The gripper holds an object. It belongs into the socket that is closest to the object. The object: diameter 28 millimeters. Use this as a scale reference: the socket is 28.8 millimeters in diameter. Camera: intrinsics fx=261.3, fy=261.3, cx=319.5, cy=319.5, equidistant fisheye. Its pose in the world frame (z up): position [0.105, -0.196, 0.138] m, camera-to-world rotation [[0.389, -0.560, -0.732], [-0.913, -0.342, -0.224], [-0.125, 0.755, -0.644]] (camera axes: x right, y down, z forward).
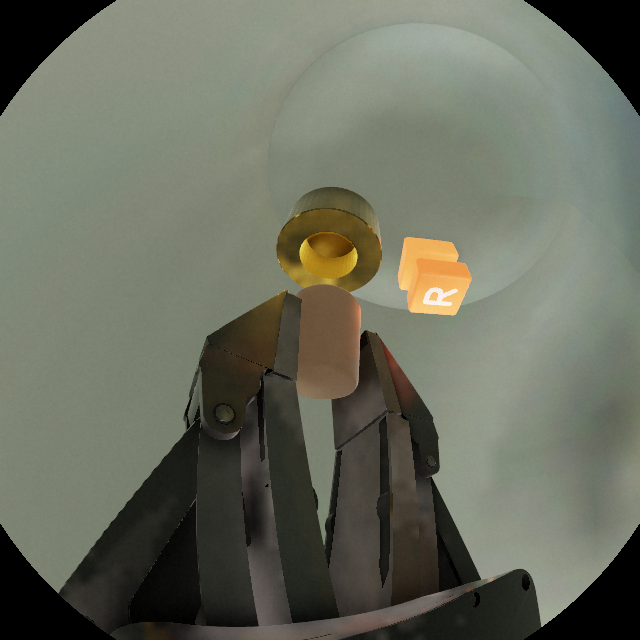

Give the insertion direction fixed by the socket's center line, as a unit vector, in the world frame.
[0.00, 0.00, -1.00]

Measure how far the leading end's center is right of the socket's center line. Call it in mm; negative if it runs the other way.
2.7

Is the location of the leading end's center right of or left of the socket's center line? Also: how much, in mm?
2.7 mm right

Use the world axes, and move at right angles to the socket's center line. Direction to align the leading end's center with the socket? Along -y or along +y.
+y

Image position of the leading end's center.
(325, 307)

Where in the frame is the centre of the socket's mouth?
(328, 256)

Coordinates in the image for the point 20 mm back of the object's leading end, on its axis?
(319, 349)

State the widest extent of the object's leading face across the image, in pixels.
69

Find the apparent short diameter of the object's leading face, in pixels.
46

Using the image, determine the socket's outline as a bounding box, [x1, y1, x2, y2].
[299, 231, 357, 278]

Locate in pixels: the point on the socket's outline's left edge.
(299, 252)

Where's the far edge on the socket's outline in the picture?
(324, 278)

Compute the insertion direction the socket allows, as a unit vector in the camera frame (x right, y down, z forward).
[0.13, -0.75, 0.64]

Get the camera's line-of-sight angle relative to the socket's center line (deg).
35.9

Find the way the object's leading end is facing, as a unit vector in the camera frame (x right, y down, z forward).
[0.12, -0.76, 0.64]

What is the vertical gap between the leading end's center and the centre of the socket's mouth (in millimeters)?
34.7

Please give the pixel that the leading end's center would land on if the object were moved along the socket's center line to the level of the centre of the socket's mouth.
(333, 257)

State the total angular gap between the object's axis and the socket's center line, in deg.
0.7

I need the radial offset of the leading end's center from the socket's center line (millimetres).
2.7
